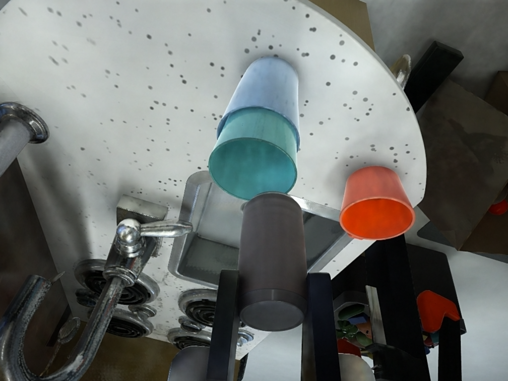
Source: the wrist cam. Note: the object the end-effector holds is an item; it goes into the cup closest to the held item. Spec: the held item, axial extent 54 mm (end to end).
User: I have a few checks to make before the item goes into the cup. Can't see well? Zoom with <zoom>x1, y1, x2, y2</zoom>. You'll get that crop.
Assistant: <zoom>100, 80, 370, 350</zoom>
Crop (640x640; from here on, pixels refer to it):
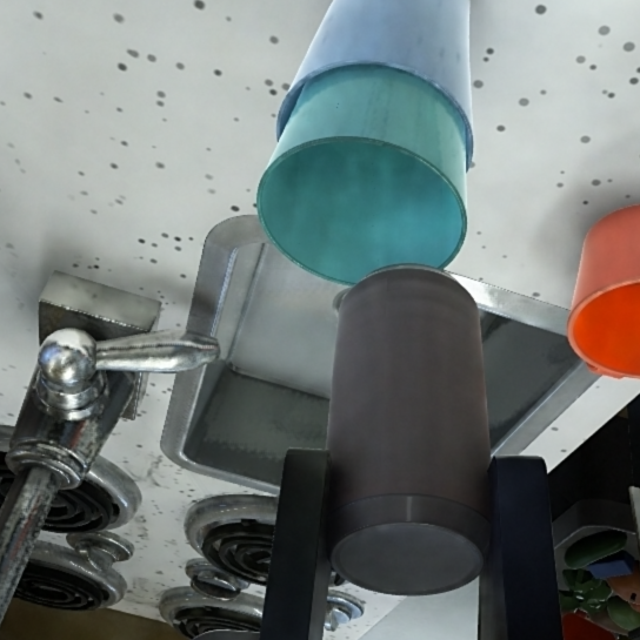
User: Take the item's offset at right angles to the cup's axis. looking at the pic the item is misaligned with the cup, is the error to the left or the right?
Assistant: to the right
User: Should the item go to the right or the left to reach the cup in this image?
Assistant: The left
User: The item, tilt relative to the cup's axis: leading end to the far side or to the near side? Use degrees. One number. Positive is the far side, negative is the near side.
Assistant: 6.3
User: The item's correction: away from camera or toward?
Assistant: Away from the camera.
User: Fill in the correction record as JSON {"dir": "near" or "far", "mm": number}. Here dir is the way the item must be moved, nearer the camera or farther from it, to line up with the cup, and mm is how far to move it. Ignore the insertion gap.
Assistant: {"dir": "far", "mm": 4.8}
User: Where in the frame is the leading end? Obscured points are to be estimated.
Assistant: x=408, y=305
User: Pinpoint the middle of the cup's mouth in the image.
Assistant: x=360, y=219
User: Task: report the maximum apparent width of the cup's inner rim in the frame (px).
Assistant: 202
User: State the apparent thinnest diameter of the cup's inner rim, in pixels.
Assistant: 137
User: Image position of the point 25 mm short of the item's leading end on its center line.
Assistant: x=407, y=407
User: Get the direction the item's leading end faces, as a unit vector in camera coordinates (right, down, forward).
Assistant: [0.04, -0.69, 0.73]
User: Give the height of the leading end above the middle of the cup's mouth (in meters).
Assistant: 0.0256
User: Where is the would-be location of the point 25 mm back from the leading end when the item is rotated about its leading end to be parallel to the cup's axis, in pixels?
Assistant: x=392, y=413
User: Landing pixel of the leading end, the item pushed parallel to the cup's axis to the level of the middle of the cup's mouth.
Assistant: x=421, y=215
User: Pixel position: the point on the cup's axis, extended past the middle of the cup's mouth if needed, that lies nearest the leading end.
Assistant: x=341, y=308
